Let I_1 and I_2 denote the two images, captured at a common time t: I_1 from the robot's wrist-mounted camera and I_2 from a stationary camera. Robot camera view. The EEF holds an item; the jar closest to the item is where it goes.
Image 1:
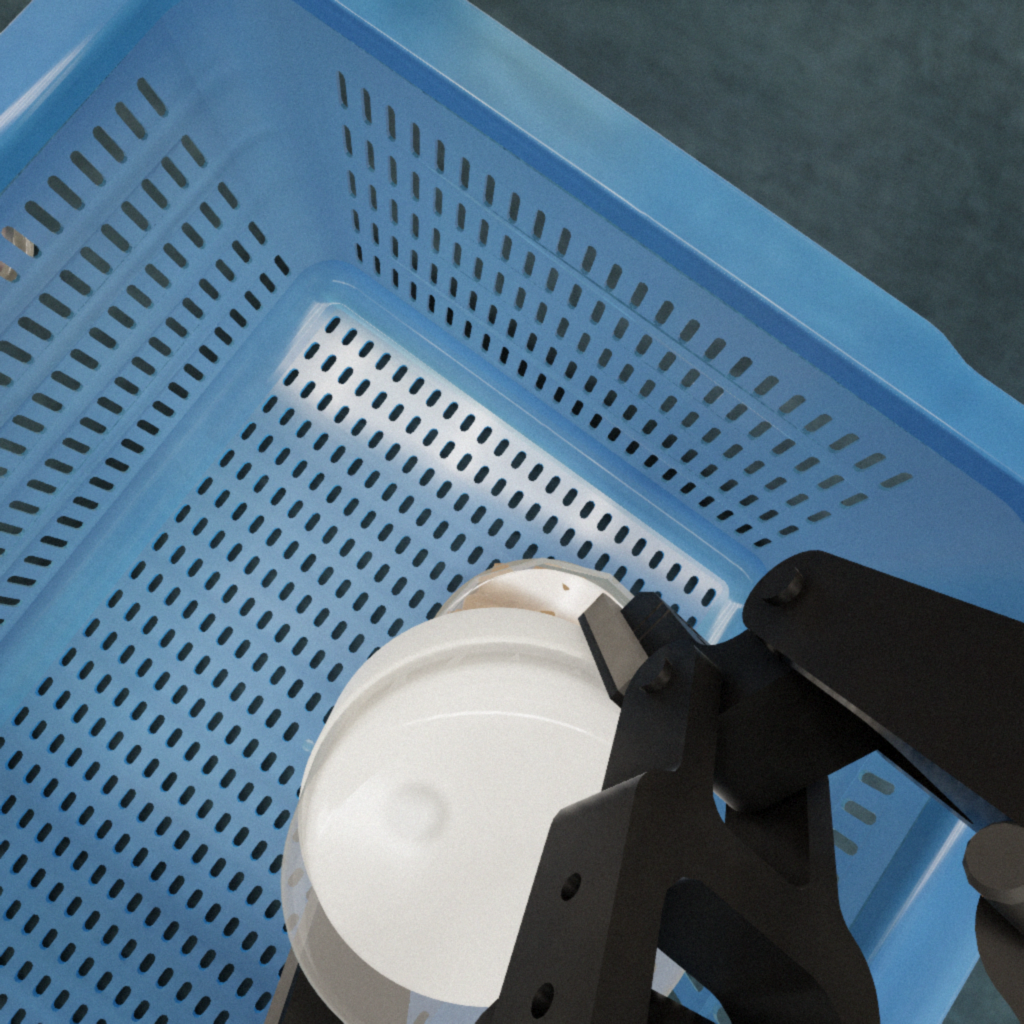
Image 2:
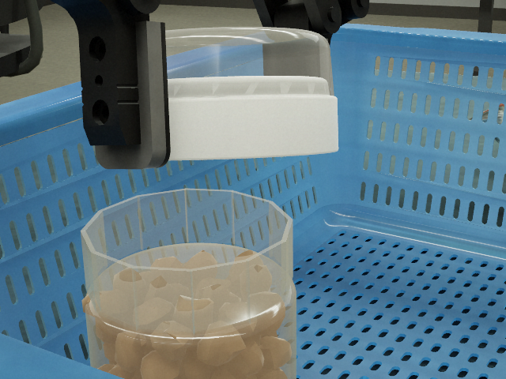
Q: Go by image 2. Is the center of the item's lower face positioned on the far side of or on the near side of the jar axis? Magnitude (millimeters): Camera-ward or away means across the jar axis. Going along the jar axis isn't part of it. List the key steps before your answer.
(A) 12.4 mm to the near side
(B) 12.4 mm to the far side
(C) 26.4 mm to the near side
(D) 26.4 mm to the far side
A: Leading end at (223, 154), jar at (187, 224)
Gap along the axis ≈ 17.3 mm
Pushed straight on, it lands at (225, 207)
Its miss has a component of 15.6 px to the far side
Scale that way ≈ 1.26 px/mm
Offset = 15.6 / 1.26 = 12.4 mm
Answer: B
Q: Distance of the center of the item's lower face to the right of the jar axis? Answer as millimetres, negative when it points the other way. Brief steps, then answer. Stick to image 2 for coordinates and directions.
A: Leading end at (223, 154), jar at (187, 224)
Gap along the axis ≈ 17.3 mm
Pushed straight on, it lands at (225, 207)
Its miss has a component of 38.1 px right
Scale that way ≈ 3.34 px/mm
Offset = 38.1 / 3.34 = 11.4 mm
Answer: +11.4
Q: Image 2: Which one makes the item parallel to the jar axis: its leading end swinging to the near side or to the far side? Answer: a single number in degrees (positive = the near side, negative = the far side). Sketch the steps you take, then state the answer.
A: If it were straight, the item would be seen about 72° from end-on
It's seen about 88° from end-on
Its tail end leans 88 - 72 = 16° to the far side, so its leading end points to the near side
Answer: -16
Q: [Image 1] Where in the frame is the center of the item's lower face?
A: (496, 774)
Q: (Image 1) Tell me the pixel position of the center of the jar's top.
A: (546, 695)
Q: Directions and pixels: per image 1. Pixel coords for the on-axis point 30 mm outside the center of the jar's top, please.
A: (561, 723)
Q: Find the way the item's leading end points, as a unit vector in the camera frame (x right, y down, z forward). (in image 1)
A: [-0.03, -0.17, 0.99]
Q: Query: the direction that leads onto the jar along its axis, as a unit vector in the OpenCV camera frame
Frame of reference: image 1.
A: [-0.04, 0.11, 0.99]
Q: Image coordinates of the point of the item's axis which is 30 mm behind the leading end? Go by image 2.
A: (220, 53)
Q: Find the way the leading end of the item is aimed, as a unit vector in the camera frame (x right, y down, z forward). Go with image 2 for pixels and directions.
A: [0.03, 1.00, 0.08]
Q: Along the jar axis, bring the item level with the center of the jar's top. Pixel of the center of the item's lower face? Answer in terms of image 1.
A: (495, 752)
